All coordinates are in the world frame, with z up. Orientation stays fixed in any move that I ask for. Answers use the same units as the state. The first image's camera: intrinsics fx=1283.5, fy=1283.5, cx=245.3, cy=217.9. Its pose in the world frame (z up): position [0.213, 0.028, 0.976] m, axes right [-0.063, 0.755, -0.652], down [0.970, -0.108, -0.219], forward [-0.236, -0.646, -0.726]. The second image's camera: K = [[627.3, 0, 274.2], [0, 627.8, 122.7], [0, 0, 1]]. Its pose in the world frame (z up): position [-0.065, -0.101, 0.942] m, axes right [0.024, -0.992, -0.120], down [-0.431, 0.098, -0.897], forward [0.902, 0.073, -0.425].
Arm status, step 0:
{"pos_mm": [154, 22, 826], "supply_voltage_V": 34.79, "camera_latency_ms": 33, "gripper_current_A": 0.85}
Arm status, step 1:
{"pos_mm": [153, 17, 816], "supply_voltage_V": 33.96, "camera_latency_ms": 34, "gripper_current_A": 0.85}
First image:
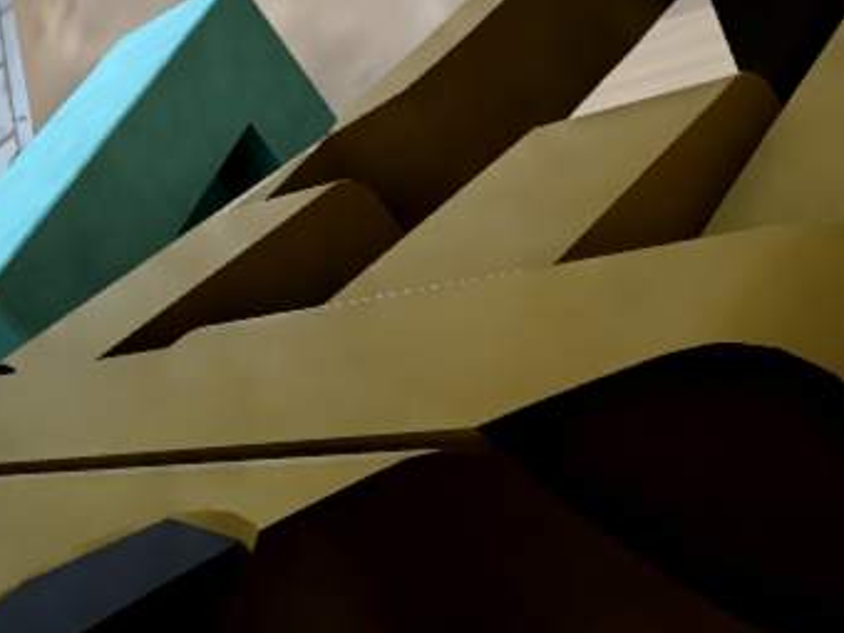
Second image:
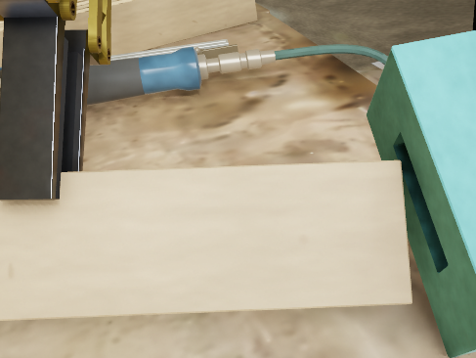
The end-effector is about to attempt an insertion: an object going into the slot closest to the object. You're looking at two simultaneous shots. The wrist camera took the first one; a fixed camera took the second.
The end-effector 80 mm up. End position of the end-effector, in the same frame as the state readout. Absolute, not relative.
[153, 17, 896]
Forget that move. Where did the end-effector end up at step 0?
[154, 22, 826]
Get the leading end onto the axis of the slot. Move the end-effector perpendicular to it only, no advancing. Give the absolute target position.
[157, 18, 826]
